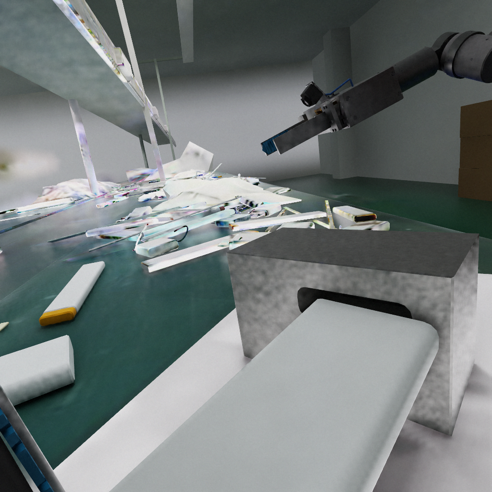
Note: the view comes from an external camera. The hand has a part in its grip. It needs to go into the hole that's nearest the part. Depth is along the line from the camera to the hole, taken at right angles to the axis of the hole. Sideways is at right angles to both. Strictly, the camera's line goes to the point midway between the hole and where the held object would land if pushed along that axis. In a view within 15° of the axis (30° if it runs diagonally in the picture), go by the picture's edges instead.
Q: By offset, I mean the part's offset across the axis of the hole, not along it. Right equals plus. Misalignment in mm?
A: 8 mm

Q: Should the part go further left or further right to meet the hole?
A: left

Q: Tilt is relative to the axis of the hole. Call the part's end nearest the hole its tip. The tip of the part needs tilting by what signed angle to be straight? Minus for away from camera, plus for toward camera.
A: -5°

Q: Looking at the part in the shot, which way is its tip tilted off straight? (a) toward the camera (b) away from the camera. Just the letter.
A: a

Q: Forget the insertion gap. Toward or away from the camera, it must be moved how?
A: Away from the camera
